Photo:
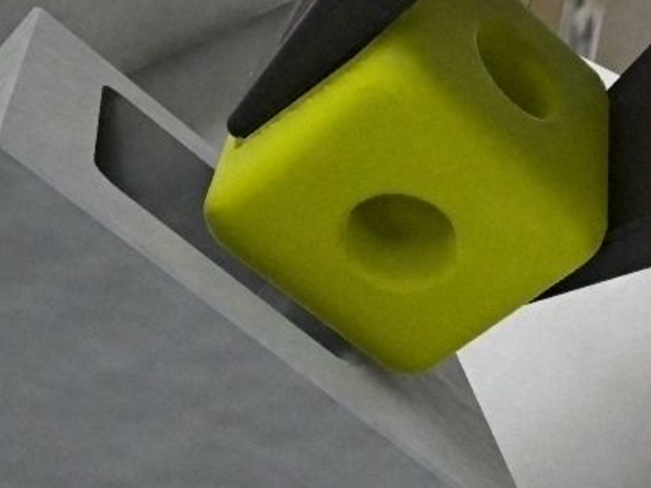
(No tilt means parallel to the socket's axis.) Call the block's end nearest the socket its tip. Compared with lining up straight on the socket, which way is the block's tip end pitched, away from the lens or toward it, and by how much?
Away from the lens, 23.4°
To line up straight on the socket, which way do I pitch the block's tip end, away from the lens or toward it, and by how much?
Toward the lens, 23.4°
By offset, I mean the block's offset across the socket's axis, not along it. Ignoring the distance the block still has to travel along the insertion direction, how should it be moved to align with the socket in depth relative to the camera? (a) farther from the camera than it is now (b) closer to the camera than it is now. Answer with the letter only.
b
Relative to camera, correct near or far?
Near
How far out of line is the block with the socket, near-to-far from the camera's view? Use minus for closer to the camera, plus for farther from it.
+6 mm
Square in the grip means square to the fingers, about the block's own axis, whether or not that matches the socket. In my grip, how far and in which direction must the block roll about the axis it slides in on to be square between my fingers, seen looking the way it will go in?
1.5° clockwise
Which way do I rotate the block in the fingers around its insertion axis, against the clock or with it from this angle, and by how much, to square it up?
With the clock, 1.5°
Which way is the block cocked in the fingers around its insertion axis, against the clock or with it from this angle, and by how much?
Against the clock, 1.5°
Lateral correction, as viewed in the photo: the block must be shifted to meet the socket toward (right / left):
Left
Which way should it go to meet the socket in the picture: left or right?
Left
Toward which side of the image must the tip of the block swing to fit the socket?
Right
